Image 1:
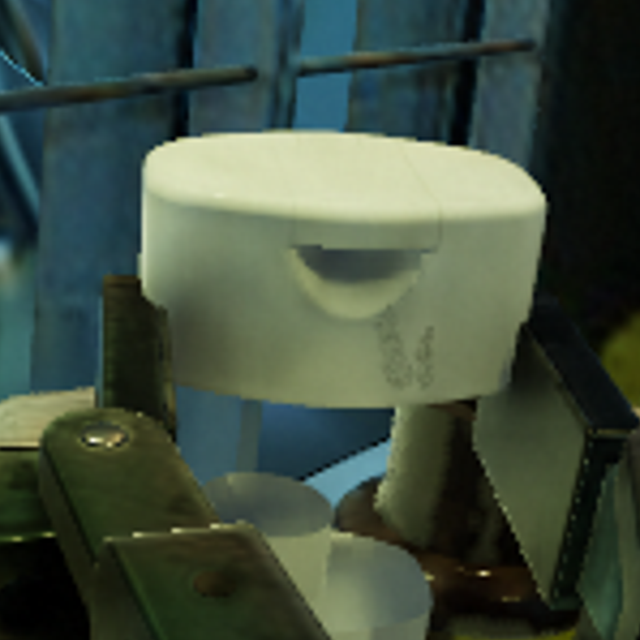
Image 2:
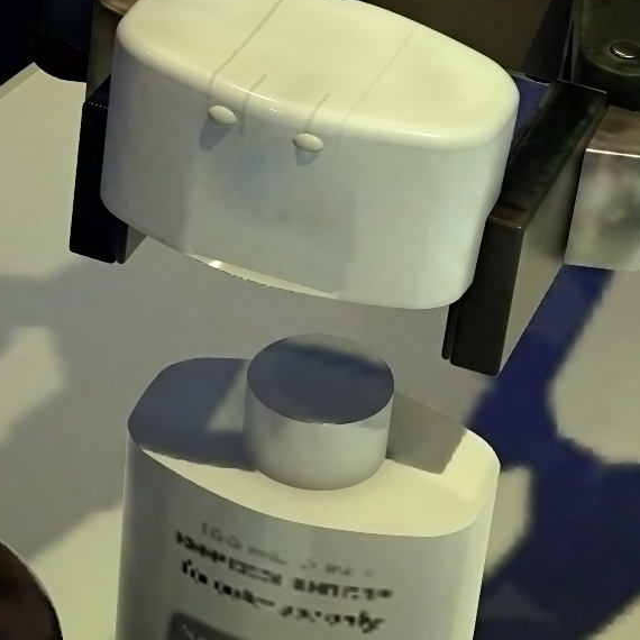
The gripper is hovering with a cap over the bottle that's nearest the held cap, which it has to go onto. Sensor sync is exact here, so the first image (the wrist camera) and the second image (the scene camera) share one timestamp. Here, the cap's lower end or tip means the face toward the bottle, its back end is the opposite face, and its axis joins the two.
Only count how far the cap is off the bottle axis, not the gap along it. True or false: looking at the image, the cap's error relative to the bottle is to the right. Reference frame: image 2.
False
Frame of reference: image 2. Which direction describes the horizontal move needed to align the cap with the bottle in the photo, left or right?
Right
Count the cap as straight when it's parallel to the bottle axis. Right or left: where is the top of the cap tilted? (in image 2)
right
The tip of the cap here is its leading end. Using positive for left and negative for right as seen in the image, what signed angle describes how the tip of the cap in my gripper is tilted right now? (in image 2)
3°
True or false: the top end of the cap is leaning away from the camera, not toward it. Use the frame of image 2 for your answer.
True
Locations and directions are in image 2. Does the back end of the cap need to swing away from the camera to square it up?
No
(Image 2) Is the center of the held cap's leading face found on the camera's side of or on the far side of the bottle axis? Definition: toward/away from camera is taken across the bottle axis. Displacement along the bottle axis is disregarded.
far side
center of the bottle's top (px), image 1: (264, 503)
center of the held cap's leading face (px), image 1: (328, 351)
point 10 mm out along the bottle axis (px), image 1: (272, 431)
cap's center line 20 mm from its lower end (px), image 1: (344, 194)
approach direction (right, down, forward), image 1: [-0.05, 0.96, 0.27]
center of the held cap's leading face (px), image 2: (293, 221)
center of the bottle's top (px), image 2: (320, 378)
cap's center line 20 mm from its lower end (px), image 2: (315, 75)
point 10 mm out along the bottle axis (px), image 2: (327, 313)
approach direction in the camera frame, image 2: [-0.09, 0.78, 0.62]
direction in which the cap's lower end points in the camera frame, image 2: [-0.14, 0.82, 0.55]
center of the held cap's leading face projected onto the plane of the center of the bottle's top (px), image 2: (280, 361)
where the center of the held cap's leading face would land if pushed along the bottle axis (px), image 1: (309, 508)
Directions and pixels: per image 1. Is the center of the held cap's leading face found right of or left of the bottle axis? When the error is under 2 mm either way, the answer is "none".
right
